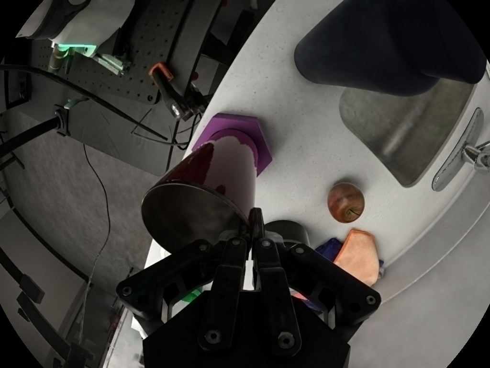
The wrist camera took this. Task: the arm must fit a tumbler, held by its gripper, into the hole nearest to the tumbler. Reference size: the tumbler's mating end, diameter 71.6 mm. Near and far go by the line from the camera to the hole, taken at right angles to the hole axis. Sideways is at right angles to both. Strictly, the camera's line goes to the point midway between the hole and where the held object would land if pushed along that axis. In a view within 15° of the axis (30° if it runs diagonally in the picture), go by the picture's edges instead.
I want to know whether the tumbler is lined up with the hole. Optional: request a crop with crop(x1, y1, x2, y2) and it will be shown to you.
crop(160, 80, 360, 280)
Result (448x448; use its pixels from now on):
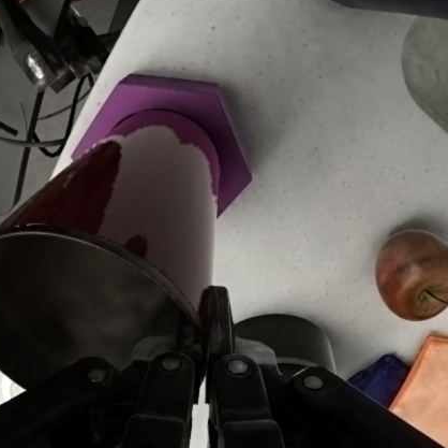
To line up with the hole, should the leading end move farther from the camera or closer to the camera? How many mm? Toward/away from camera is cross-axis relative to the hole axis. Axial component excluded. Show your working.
Leading end at (161, 165), hole at (159, 167)
Gap along the axis ≈ 4.1 mm
Pushed straight in, it lands at (162, 163)
Its miss has a component of 5.1 px closer to the camera
Scale that way ≈ 1.52 px/mm
Offset = 5.1 / 1.52 = 3.4 mm
=> Farther, 3.4 mm
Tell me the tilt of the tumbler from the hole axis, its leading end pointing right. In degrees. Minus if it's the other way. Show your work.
Leading end at (161, 165)
50 mm back along its center line: (140, 206)
If it were straight, that would be at (146, 203)
The difference has a component of 5.1 px left
At about 2.04 px/mm, that's 5.1 / 2.04 = 2.5 mm
Its back end leans asin(2.5 / 50) = 3° that way, so its leading end points right
=> 3
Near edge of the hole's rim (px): (181, 112)
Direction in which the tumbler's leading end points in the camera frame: [0.15, -0.54, 0.83]
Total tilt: 4°
